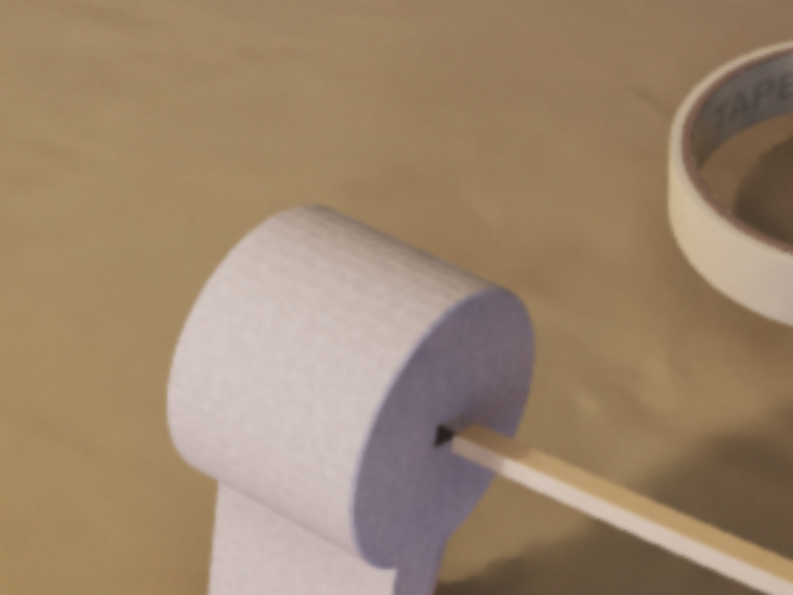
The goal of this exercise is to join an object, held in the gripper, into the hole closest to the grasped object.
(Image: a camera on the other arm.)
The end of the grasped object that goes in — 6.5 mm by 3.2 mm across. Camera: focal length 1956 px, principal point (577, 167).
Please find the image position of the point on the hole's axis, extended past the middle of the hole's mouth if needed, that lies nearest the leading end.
(465, 438)
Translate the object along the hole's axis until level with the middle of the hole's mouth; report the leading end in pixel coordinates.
(447, 429)
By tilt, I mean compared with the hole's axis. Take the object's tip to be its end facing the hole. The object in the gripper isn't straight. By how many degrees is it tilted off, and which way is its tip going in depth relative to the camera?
4°, tip away from the camera
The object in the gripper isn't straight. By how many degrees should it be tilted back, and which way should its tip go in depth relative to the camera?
4°, tip toward the camera
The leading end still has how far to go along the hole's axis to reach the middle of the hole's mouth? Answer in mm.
3.1 mm
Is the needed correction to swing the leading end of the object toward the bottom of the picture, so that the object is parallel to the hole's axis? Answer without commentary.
No
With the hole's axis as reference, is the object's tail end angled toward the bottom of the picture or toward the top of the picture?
Up
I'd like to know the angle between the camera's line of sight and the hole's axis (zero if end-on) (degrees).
64
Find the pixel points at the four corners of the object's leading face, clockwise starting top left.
(453, 434), (476, 422), (474, 440), (451, 453)
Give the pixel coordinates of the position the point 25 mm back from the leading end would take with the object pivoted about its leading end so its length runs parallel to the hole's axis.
(598, 505)
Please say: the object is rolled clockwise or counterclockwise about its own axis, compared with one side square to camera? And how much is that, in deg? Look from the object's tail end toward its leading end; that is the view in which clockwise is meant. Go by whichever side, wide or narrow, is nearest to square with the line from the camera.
Unclear from this view: probably between 4° counterclockwise and 36° counterclockwise. I'd look again from closer, or from another side.
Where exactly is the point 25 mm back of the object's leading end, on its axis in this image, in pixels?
(598, 495)
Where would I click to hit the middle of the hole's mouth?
(449, 430)
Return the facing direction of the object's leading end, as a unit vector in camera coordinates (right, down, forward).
[-0.83, -0.28, 0.49]
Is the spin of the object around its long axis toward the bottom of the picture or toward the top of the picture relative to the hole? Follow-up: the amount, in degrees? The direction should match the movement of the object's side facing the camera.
Can't tell exactly from this view: somewhere between 9° up and 23° down. I'd look again from closer, or from another side.
